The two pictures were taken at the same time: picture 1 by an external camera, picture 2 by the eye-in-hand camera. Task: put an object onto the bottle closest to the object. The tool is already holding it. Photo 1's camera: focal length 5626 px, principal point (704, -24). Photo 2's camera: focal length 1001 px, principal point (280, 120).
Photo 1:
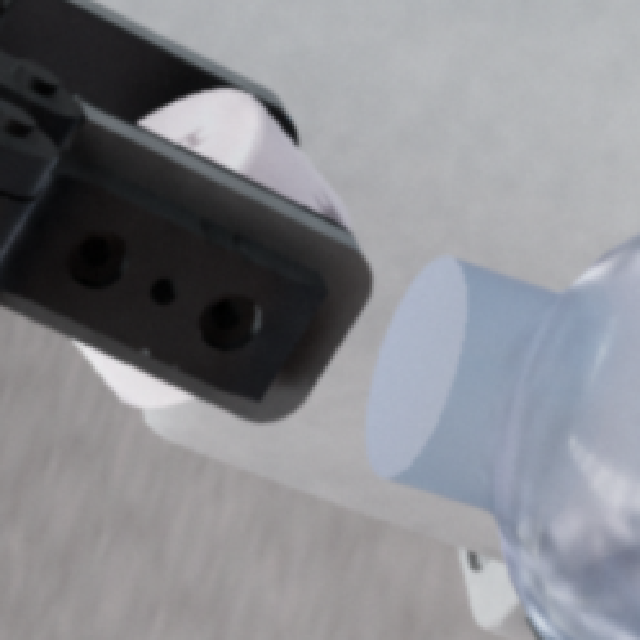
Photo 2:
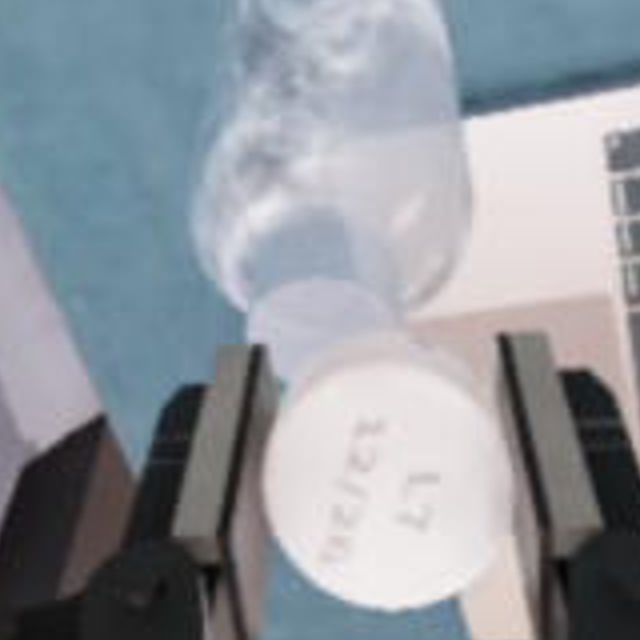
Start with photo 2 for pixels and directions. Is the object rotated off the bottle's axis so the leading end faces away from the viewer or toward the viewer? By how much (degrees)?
Away, 31 deg

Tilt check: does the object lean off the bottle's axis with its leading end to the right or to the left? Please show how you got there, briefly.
Leading end at (387, 442)
10 mm back along its center line: (386, 469)
If it were straight, that would be at (388, 503)
The difference has a component of 3.6 px to the left
At about 7.56 px/mm, that's 3.6 / 7.56 = 0.5 mm
Its back end leans asin(0.5 / 10) = 3° that way, so its leading end points to the right
Final answer: Right

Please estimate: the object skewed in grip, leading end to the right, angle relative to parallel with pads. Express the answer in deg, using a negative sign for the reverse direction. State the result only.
0

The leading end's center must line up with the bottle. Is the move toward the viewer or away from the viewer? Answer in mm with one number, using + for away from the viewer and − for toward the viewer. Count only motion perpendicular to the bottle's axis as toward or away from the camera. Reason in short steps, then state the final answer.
Photo 2: leading end at (387, 442), bottle at (322, 336)
Photo 1: leading end at (232, 300), bottle at (415, 366)
Let g be the gap along the axis, d the offset away from photo 2's camera, and s the offset to the right in photo 2
s ≈ 10.2 mm
In photo 2 it looks 14.3 mm out along the axis: 0.7 g + 0.71 d - 0.03 s = 14.3
In photo 1 it looks -1.0 mm across the axis (down is positive): 0.91 d + 0.42 s = -1.0
Solving: g = 26.8 mm, d = -5.8 mm
Final answer: 5.8

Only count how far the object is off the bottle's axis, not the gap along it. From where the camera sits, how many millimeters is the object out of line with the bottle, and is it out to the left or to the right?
10.2 mm, to the right

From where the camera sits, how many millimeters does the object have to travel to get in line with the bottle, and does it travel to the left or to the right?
10.2 mm, to the left

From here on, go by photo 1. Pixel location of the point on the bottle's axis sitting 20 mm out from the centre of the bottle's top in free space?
(253, 316)

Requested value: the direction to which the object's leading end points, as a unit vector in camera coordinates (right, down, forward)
[0.55, 0.71, 0.43]

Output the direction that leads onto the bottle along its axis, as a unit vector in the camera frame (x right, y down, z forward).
[0.88, 0.30, 0.37]

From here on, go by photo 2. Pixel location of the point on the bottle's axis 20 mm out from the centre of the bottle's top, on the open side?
(317, 430)

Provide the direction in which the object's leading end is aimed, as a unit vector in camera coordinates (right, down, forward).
[0.12, -0.03, 0.99]

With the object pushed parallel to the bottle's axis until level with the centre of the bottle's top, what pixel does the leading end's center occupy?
(384, 312)

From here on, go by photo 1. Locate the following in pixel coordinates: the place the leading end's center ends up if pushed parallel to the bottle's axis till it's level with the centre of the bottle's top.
(453, 367)
